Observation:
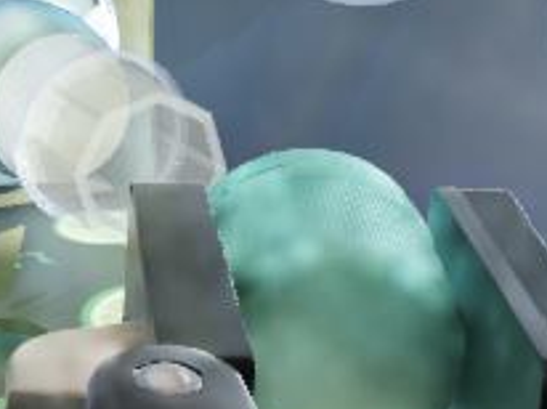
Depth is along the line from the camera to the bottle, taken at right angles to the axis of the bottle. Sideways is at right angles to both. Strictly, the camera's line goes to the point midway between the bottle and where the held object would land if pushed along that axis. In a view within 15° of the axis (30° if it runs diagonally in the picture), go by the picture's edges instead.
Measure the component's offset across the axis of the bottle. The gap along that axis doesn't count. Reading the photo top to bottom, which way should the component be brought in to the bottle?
Toward the bottom

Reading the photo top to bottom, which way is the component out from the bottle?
Toward the top

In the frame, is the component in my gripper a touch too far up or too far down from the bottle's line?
up

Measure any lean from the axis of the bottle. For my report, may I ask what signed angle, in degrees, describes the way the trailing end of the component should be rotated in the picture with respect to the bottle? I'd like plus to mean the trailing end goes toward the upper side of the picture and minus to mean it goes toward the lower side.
+18.6°

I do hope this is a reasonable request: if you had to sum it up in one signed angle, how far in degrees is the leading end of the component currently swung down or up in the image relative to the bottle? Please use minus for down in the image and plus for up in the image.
+18.6°

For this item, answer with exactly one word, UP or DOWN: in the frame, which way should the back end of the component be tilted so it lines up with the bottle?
UP

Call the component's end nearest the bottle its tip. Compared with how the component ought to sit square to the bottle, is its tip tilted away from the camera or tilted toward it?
Away from the camera

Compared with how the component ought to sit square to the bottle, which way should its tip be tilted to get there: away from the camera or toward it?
Toward it

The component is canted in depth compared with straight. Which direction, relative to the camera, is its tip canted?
Away from the camera

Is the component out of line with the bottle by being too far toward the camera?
Yes

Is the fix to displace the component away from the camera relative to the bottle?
Yes
